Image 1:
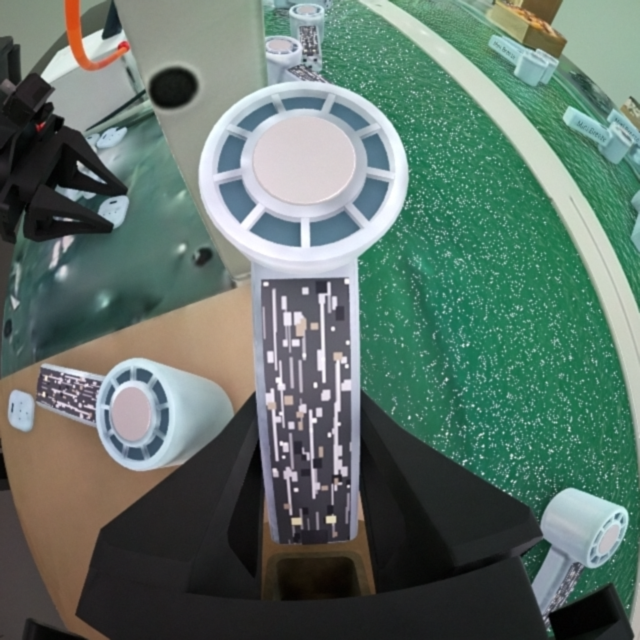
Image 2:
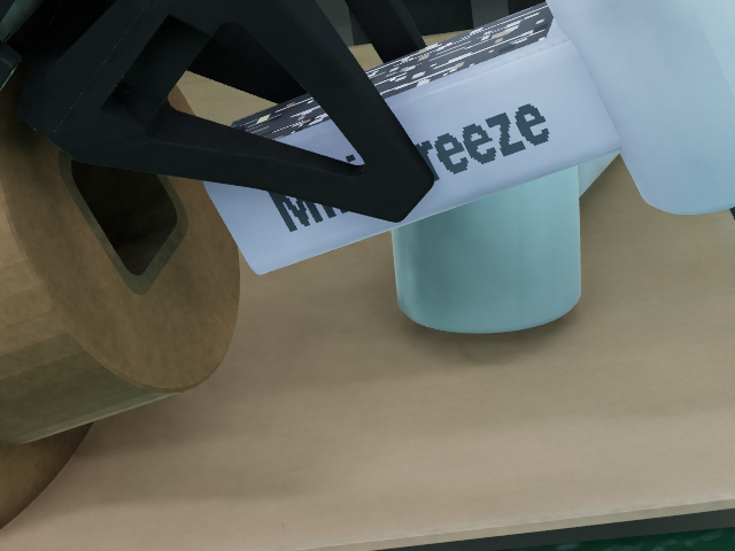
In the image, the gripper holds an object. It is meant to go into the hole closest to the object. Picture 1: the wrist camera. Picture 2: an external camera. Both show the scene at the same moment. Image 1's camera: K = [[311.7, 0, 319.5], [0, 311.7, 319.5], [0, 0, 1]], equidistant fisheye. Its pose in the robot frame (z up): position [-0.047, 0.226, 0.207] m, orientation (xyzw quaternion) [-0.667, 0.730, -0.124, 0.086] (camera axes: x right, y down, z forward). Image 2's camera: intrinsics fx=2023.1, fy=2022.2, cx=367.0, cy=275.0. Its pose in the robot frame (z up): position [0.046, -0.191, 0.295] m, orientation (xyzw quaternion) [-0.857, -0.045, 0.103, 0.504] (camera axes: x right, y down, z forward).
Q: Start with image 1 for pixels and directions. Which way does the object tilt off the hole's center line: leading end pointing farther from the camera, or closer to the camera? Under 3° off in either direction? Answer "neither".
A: neither
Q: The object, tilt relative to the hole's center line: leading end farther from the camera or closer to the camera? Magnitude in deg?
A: 1° closer
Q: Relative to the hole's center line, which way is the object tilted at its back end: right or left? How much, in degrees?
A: 1° left
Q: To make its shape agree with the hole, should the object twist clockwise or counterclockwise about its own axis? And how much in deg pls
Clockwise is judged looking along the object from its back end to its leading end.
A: 1° clockwise
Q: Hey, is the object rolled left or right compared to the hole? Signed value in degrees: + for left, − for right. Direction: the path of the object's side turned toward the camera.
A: -1
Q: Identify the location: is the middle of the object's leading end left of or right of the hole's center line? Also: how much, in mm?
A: 1 mm left
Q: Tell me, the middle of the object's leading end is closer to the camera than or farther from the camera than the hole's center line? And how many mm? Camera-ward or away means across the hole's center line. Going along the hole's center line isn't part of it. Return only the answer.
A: 12 mm farther
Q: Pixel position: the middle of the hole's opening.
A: x=316, y=585
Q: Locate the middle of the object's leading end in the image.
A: x=313, y=519
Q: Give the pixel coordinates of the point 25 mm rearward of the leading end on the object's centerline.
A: x=310, y=466
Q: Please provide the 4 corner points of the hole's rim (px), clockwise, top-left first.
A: x=276, y=557, x=353, y=555, x=365, y=612, x=271, y=616
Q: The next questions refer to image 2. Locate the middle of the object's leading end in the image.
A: x=245, y=197
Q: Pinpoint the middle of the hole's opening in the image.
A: x=125, y=193
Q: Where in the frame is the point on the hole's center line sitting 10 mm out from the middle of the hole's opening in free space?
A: x=158, y=180
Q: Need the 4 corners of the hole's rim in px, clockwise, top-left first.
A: x=115, y=104, x=181, y=217, x=135, y=284, x=64, y=166
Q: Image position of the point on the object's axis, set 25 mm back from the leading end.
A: x=334, y=165
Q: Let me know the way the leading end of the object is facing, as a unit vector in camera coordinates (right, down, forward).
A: [-0.86, 0.29, 0.41]
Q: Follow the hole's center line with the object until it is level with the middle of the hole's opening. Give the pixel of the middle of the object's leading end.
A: x=150, y=233
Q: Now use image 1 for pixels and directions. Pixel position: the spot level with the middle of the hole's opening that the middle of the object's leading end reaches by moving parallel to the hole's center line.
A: x=314, y=565
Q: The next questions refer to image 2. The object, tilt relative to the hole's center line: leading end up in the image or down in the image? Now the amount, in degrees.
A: 0°
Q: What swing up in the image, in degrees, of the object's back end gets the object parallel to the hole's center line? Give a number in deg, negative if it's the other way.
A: 0
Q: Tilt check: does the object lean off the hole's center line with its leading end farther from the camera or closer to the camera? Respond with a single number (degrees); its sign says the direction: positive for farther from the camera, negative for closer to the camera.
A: -1
